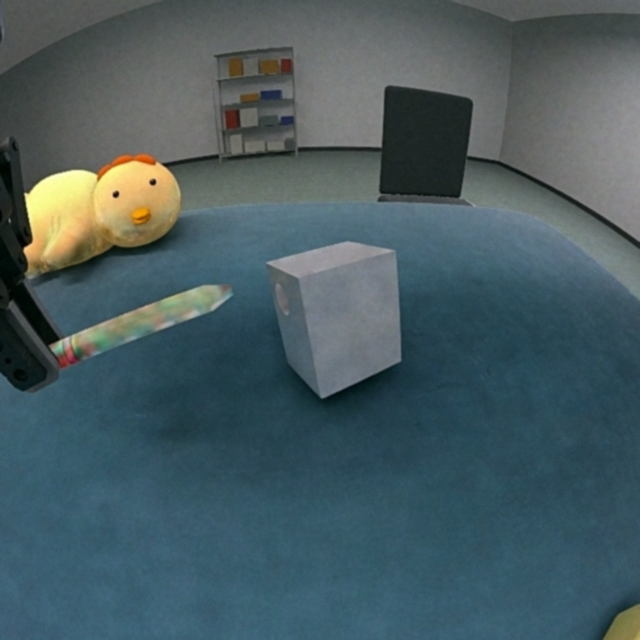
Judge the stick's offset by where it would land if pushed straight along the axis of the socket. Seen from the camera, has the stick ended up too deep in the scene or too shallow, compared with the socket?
Too shallow
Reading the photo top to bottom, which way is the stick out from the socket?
Toward the top
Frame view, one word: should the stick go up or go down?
down
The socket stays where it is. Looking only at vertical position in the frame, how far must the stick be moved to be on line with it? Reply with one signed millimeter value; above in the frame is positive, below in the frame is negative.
-11 mm
